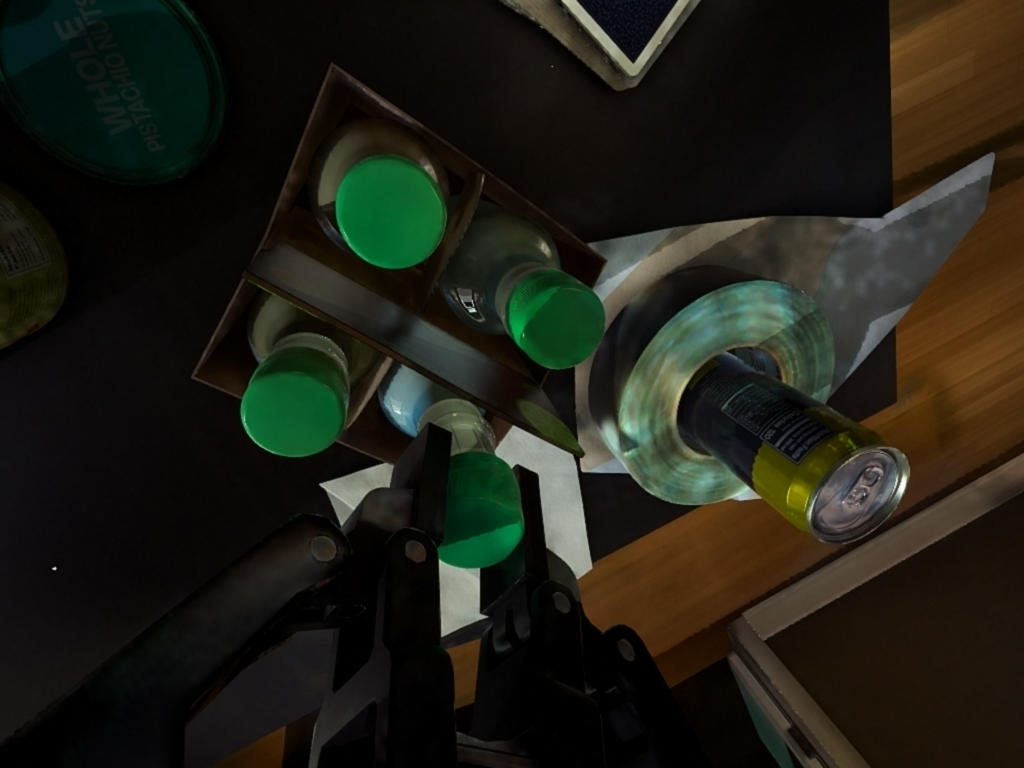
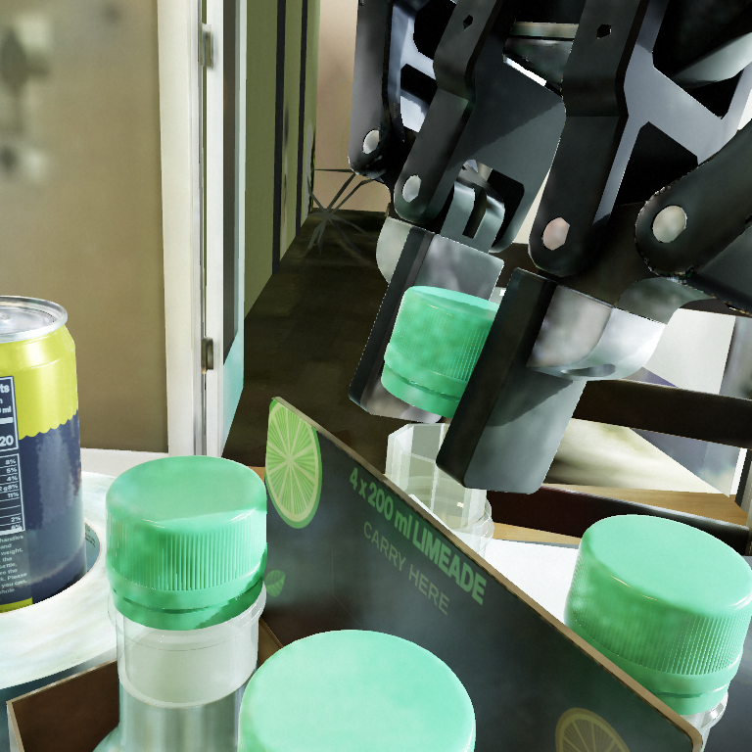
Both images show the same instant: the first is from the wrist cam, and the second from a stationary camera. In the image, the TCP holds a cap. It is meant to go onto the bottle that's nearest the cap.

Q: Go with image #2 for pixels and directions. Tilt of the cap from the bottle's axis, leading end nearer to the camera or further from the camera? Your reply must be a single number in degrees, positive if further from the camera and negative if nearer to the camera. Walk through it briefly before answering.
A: Leading end at (443, 396)
10 mm back along its center line: (458, 347)
If it were straight, that would be at (449, 346)
The difference has a component of 1.0 px further from the camera
At about 1.53 px/mm, that's 1.0 / 1.53 = 0.7 mm
Its tail end leans asin(0.7 / 10) = 4° that way, so its leading end points nearer to the camera
Answer: -4

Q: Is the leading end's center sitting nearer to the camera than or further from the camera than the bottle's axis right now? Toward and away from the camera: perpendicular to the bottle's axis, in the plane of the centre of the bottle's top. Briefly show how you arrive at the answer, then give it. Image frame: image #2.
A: Image #2: leading end at (443, 396), bottle at (439, 442)
Image #1: leading end at (471, 486), bottle at (467, 476)
Let g be the gap along the axis, d the offset away from image #2's camera, and s the offset to the right in image #2
s ≈ -0.2 mm
In image #2 it looks 8.7 mm out along the axis: 0.92 g + 0.4 d = 8.7
In image #1 it looks 3.1 mm out along the axis: 0.57 g + 0.82 d + 0.02 s = 3.1
Solving: g = 11.2 mm, d = -4.0 mm
Answer: Nearer

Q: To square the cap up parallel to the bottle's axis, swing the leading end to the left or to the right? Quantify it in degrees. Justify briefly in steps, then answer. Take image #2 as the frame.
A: Leading end at (443, 396)
10 mm back along its center line: (458, 347)
If it were straight, that would be at (449, 346)
The difference has a component of 9.4 px to the right
At about 5.37 px/mm, that's 9.4 / 5.37 = 1.8 mm
Its tail end leans asin(1.8 / 10) = 10° that way, so its leading end points to the left
Answer: 10° right
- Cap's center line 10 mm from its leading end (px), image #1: (473, 512)
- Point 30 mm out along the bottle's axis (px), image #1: (490, 541)
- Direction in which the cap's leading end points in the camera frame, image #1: [-0.11, -0.50, 0.86]
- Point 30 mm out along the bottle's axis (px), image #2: (456, 296)
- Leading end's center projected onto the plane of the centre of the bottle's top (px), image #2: (437, 450)
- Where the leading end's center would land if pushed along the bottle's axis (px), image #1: (464, 465)
